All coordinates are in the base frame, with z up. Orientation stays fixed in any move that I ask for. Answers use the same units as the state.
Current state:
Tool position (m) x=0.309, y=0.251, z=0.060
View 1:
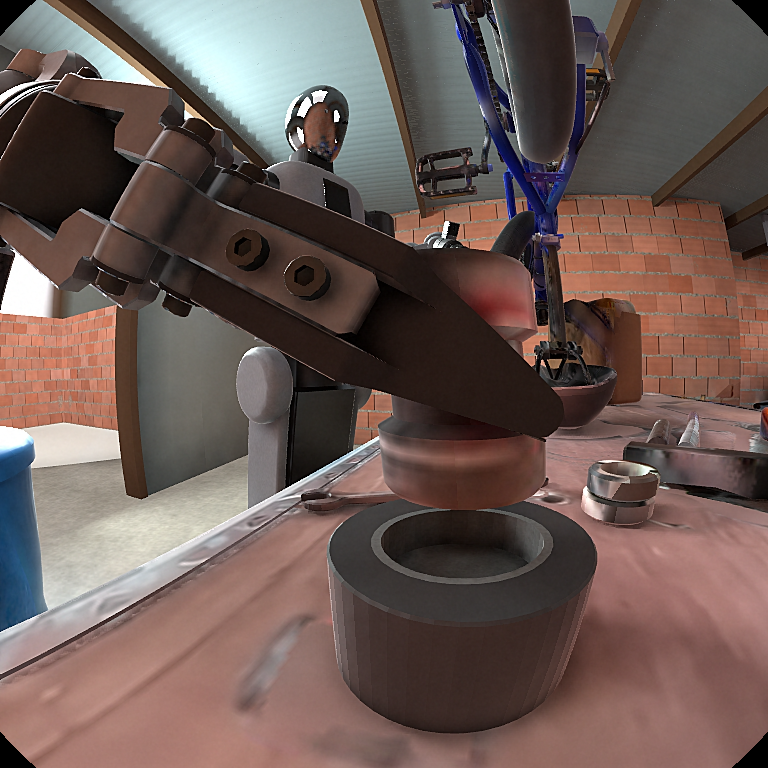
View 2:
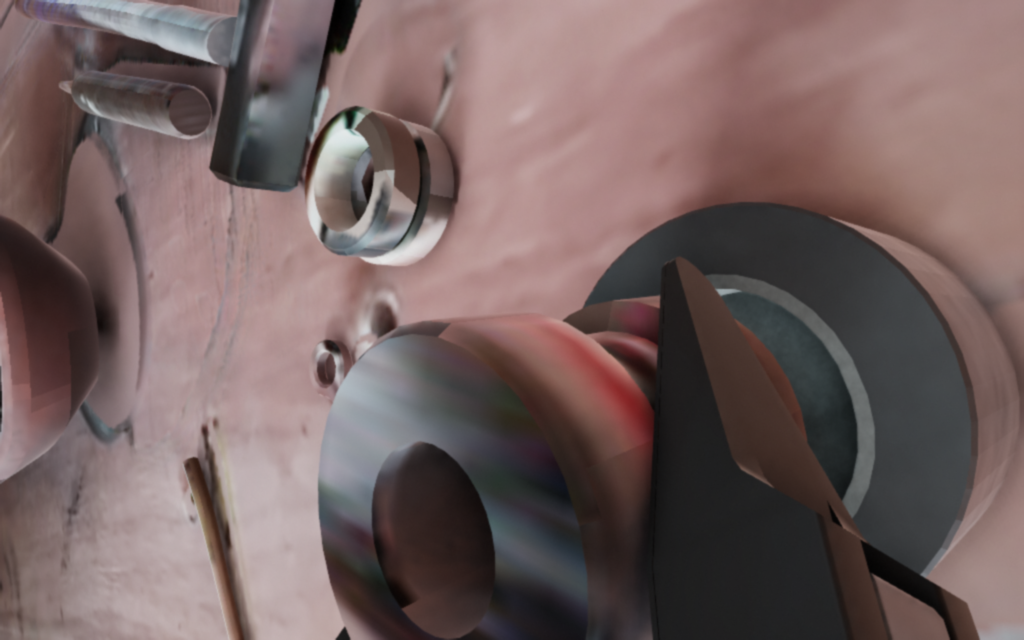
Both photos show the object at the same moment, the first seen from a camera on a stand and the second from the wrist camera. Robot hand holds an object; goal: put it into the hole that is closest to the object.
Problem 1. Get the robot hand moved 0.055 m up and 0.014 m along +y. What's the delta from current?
x=0.000, y=0.014, z=0.055

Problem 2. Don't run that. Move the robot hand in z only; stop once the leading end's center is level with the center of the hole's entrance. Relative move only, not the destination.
x=0.000, y=0.000, z=-0.014
